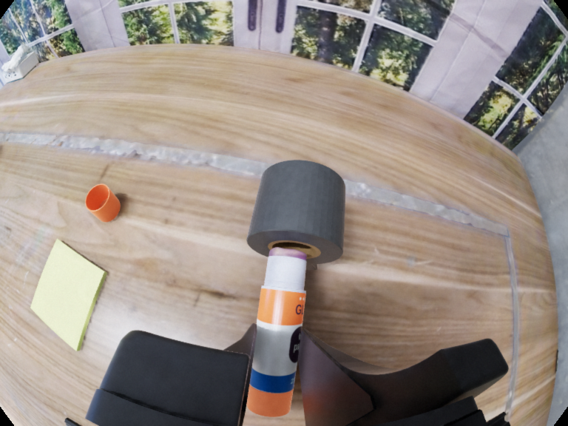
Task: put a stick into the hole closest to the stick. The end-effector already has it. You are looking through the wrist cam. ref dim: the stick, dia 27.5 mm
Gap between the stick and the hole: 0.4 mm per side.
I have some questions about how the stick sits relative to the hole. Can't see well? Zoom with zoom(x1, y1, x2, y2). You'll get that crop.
zoom(200, 180, 420, 400)
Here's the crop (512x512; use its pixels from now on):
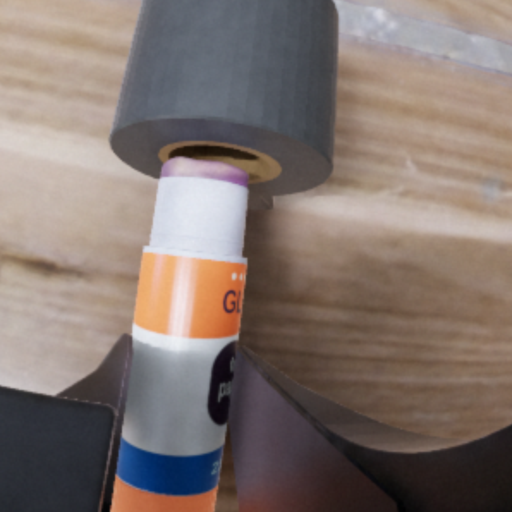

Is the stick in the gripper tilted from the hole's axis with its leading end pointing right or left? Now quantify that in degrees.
2 degrees left

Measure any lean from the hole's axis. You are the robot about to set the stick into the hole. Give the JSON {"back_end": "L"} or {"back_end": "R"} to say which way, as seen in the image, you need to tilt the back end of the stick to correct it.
{"back_end": "L"}

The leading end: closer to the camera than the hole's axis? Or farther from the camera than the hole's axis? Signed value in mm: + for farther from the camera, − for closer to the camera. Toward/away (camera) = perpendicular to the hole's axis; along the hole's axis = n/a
-0.8

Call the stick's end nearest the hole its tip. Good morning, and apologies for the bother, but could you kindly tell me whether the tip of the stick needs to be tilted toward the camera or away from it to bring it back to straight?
Away

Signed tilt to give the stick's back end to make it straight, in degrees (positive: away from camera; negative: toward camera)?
-8°

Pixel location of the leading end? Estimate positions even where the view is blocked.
x=205, y=164

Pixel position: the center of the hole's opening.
x=219, y=164

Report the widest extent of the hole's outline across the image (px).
103

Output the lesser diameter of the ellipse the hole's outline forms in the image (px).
33

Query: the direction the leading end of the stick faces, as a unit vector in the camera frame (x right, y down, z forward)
[0.12, -0.93, 0.34]

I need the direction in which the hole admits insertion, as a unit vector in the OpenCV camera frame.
[0.15, -0.88, 0.46]

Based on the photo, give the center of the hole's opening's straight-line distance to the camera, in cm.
15.1 cm

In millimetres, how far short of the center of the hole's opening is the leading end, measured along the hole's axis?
1.0 mm

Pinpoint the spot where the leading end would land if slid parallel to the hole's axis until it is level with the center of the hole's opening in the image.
x=206, y=161

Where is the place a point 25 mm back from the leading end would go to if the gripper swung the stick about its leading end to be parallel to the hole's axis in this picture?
x=191, y=254

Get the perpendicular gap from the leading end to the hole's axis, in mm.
3.8
